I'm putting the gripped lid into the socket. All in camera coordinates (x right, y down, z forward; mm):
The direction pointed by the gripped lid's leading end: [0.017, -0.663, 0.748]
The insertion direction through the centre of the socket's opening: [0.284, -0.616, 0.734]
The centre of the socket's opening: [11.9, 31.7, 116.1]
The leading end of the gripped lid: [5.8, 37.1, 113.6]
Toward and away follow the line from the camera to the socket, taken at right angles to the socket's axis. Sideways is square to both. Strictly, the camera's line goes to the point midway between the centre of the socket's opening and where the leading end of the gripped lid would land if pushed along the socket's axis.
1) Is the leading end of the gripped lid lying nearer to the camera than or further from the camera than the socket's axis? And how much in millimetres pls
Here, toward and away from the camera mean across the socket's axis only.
2.9 mm further
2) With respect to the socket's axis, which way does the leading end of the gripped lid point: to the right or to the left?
Left
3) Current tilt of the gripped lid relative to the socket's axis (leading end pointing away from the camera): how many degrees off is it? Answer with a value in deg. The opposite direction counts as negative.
0
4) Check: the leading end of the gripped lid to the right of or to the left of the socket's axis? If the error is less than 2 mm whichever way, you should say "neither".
Left
